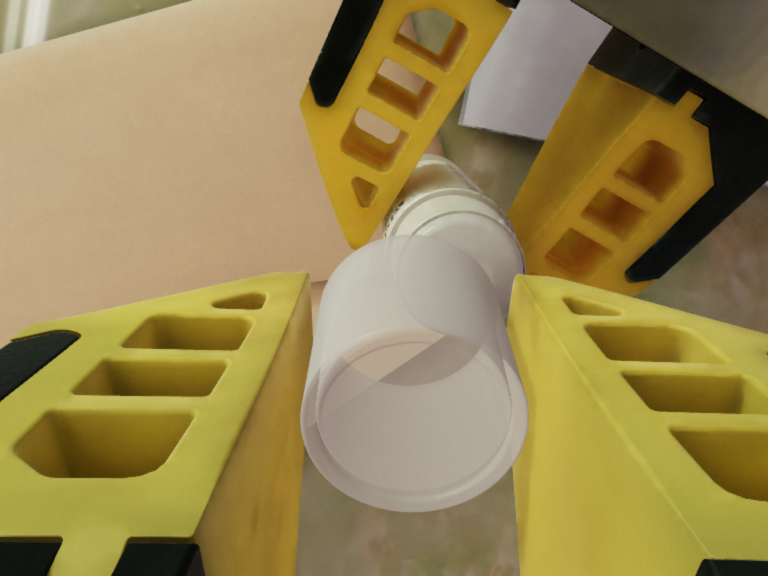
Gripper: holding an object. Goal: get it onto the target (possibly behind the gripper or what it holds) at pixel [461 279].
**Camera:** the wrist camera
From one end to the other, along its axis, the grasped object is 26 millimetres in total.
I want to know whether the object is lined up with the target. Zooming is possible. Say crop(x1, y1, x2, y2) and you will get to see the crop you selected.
crop(200, 30, 640, 470)
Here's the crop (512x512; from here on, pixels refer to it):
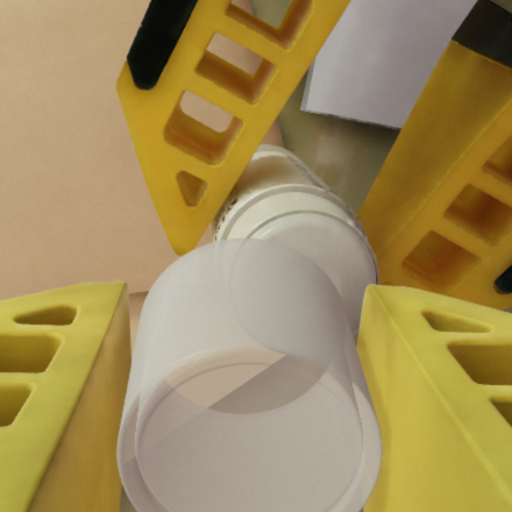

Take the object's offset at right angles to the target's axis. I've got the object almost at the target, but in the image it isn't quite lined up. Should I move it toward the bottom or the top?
top

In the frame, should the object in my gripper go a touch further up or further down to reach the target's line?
up

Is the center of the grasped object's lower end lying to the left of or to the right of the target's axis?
Left

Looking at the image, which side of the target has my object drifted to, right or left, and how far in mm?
Left, 9.3 mm

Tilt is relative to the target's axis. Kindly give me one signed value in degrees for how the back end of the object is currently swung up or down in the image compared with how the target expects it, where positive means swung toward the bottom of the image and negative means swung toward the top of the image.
+11°

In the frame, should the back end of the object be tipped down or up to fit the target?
up
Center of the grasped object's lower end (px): (242, 332)
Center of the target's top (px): (304, 290)
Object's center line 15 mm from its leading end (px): (246, 398)
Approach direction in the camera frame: [0.00, -0.26, 0.97]
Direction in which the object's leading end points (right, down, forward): [0.00, -0.44, 0.90]
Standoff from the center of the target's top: 18.6 mm
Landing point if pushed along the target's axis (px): (238, 294)
